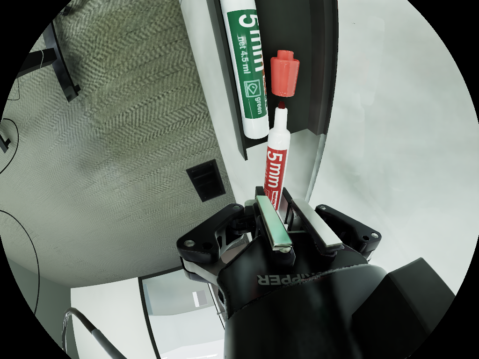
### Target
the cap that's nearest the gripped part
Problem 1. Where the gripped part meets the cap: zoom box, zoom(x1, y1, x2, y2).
zoom(230, 60, 330, 160)
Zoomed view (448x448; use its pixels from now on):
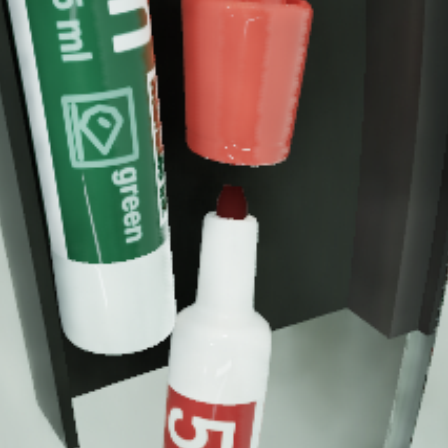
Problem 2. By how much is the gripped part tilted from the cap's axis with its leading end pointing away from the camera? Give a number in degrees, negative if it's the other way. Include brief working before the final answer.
Leading end at (233, 186)
30 mm back along its center line: (219, 356)
If it were straight, that would be at (217, 339)
The difference has a component of 20.0 px toward the camera
At about 3.07 px/mm, that's 20.0 / 3.07 = 6.5 mm
Its tail end leans asin(6.5 / 30) = 13° that way, so its leading end points away from the camera
Answer: 13
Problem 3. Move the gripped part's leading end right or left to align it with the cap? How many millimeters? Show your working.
Leading end at (233, 186), cap at (237, 149)
Gap along the axis ≈ 7.4 mm
Pushed straight in, it lands at (236, 143)
Its miss has a component of 1.3 px left
Scale that way ≈ 6.57 px/mm
Offset = 1.3 / 6.57 = 0.2 mm
Answer: 0.2 mm right
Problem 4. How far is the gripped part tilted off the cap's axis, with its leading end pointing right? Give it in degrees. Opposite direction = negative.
-1
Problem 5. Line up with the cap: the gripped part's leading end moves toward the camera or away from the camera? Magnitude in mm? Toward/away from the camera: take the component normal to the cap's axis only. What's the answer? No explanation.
2.9 mm toward
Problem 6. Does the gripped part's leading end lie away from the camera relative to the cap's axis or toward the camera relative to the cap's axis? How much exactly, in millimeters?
2.9 mm away
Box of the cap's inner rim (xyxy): [193, 135, 282, 164]
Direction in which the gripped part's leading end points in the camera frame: [-0.02, -0.81, -0.58]
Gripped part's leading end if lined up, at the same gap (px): (233, 192)
